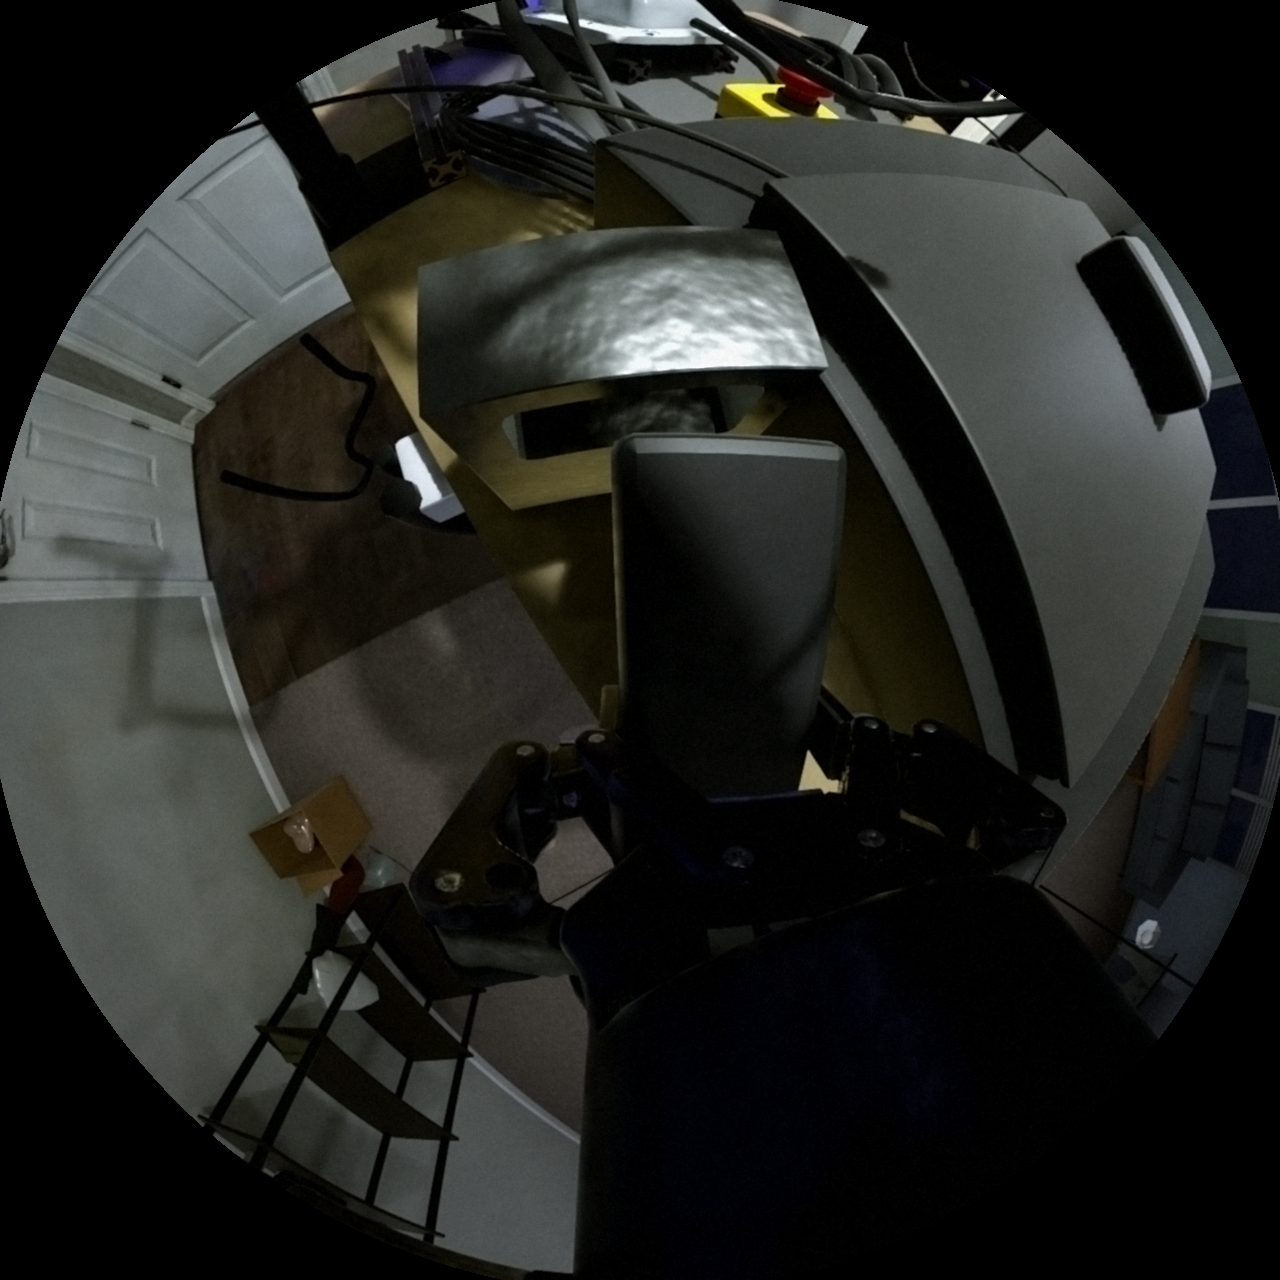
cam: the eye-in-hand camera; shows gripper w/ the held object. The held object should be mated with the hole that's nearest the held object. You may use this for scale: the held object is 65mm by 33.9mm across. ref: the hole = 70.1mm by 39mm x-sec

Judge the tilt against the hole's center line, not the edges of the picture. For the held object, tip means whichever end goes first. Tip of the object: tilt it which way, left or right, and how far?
11.0° to the left
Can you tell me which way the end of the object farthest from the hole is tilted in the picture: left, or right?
Left
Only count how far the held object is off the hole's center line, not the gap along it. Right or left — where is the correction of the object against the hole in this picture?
Left
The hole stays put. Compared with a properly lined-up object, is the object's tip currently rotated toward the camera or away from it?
The tip is rotated 16.7° toward the camera.
